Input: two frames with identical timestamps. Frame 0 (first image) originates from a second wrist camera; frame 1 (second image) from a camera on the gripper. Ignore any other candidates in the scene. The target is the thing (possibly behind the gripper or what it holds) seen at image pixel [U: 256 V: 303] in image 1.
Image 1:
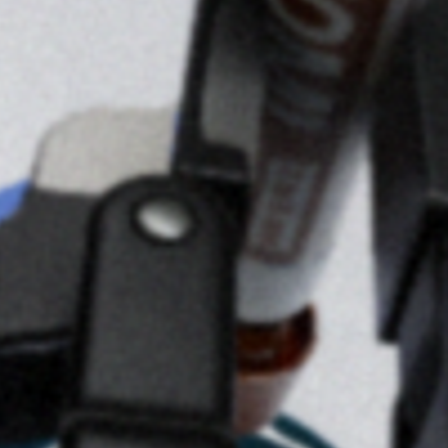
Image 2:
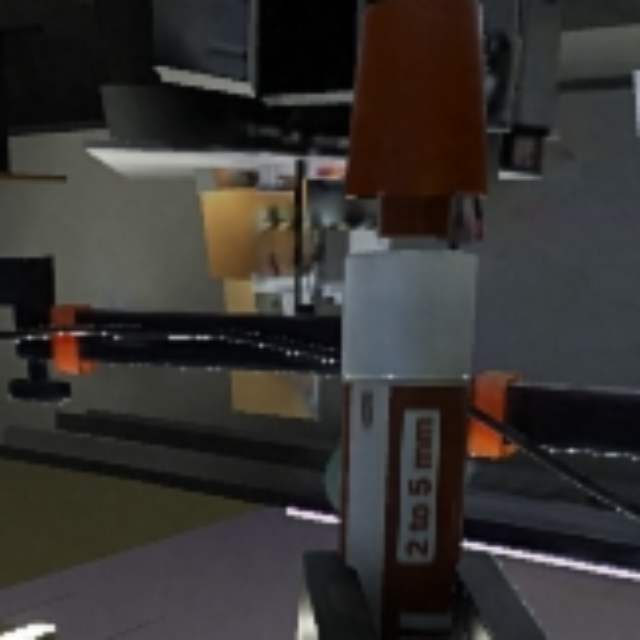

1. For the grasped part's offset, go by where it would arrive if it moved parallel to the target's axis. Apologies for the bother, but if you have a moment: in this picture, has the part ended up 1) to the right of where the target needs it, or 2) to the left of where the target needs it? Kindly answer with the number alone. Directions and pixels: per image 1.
2
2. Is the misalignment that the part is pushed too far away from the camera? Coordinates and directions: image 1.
Yes
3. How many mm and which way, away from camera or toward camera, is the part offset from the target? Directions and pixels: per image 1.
4.7 mm away from the camera.
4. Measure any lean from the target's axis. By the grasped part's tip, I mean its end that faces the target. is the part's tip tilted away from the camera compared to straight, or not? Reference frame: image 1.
yes
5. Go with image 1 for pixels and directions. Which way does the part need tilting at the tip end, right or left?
Right
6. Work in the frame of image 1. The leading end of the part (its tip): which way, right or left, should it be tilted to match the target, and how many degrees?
Right, 2°
